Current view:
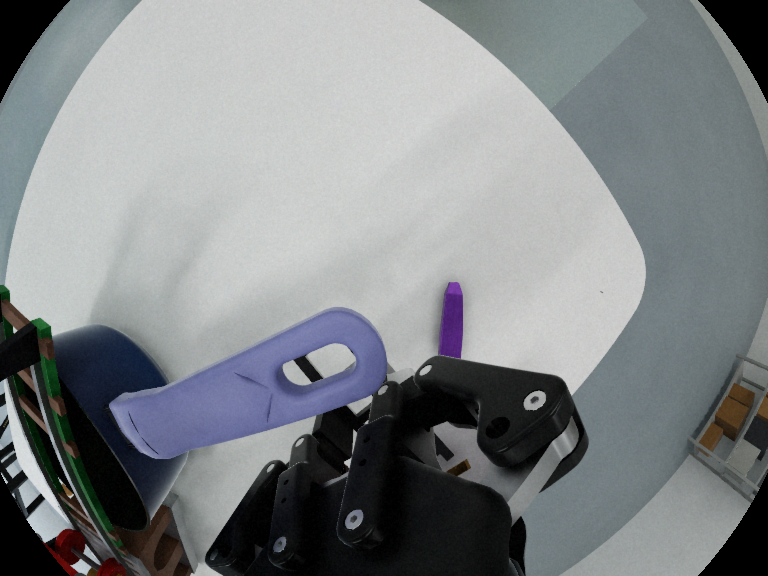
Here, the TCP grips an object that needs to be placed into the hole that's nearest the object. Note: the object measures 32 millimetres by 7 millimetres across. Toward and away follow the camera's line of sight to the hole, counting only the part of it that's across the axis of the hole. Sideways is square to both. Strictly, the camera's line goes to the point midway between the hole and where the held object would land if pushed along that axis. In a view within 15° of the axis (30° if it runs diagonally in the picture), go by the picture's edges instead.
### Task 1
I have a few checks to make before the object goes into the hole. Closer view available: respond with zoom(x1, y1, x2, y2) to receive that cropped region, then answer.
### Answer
zoom(310, 280, 560, 530)
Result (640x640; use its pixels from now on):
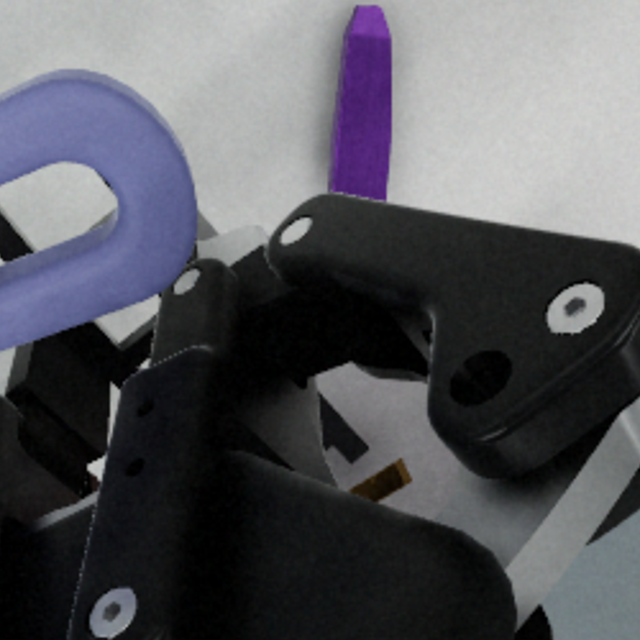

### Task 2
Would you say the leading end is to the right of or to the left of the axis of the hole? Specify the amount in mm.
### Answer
0.2 mm left

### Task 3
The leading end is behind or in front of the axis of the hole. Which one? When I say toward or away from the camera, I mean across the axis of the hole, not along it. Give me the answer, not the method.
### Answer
behind

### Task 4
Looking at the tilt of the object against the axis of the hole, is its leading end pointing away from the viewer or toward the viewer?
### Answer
toward

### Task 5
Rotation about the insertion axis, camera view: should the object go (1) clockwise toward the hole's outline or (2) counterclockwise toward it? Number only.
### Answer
1

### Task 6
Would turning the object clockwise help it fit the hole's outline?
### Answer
Yes.

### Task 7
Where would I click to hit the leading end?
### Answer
[314, 485]

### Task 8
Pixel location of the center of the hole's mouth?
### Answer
[341, 508]

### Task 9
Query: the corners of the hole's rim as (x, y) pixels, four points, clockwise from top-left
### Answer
[281, 529], [395, 463], [404, 484], [287, 551]

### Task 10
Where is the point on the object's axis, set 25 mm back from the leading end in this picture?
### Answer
[255, 425]

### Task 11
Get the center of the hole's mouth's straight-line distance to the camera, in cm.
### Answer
19.2 cm

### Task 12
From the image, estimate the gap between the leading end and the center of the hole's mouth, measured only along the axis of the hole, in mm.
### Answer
5.8

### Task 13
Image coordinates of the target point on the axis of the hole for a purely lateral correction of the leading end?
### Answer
[329, 497]

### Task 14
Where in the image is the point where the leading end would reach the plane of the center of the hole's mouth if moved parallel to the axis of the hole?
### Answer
[326, 496]
